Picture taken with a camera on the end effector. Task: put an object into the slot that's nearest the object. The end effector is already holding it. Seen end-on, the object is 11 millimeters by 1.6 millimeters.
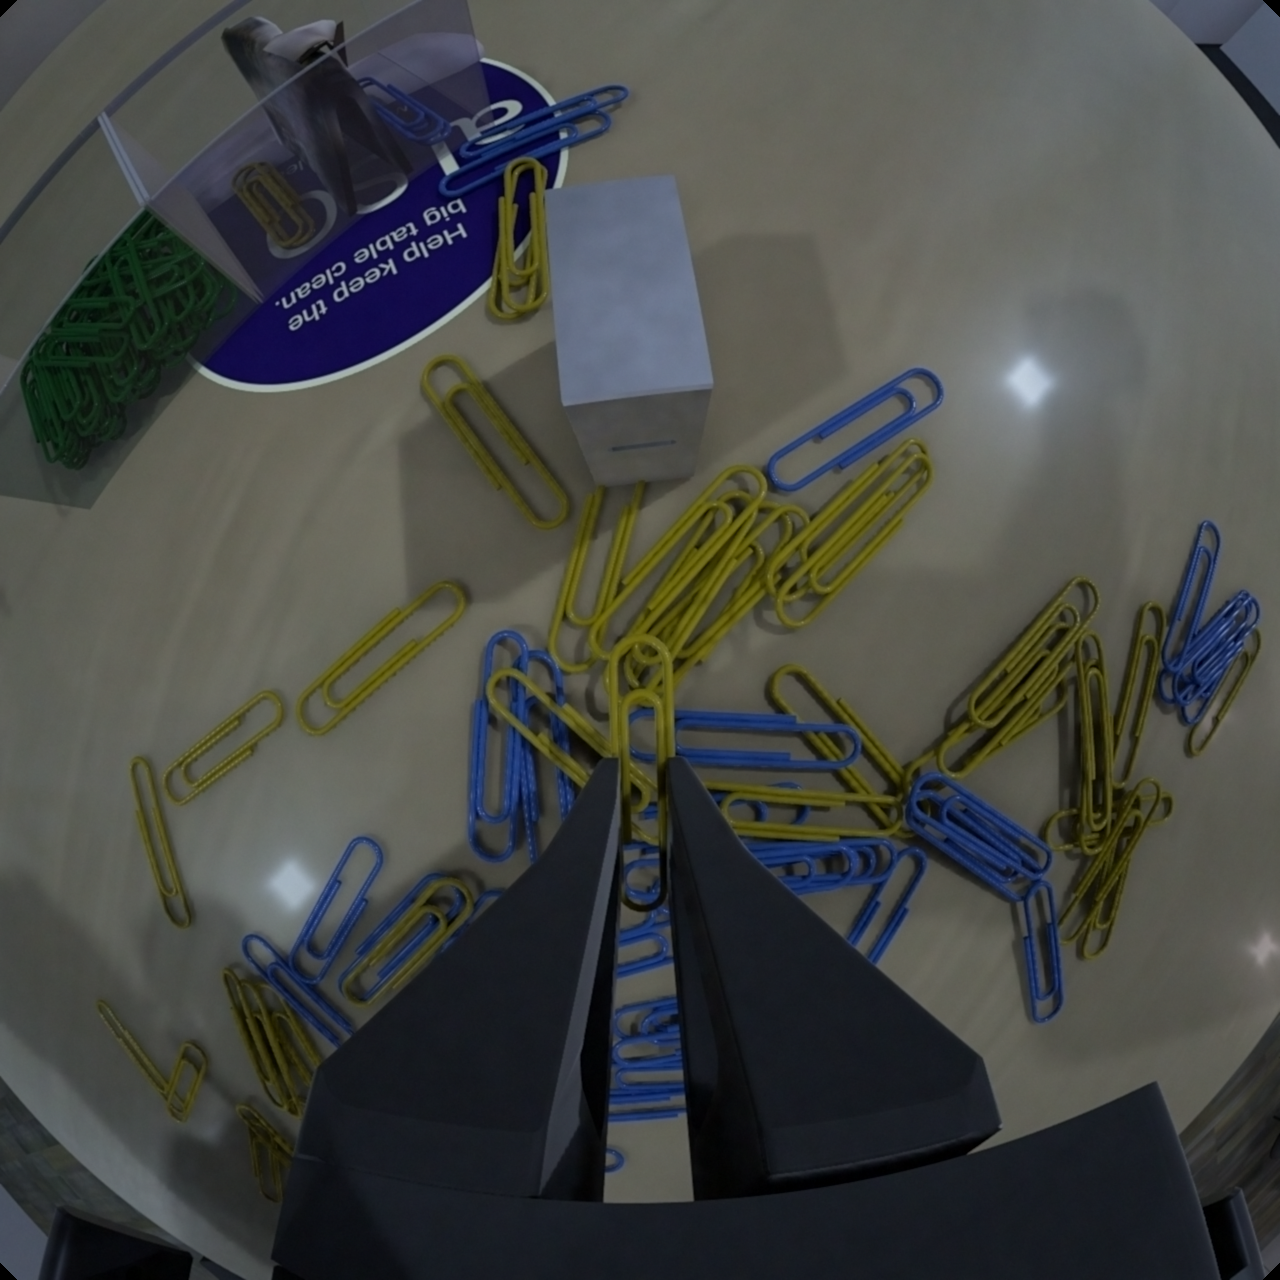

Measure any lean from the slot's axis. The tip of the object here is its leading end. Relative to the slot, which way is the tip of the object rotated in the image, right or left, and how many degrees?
Right, 5.0 degrees
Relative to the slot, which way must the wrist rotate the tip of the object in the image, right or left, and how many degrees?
Left, 5.0 degrees
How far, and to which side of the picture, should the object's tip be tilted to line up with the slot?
5.0° to the left
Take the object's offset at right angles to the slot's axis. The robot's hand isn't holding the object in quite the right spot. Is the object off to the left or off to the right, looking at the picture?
It's off to the left.
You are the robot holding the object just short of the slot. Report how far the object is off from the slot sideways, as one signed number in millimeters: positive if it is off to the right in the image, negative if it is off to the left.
-4.3 mm
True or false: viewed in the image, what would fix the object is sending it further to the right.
True
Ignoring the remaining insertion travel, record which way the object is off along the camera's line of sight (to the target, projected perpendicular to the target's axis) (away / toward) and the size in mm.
Away, 3.9 mm
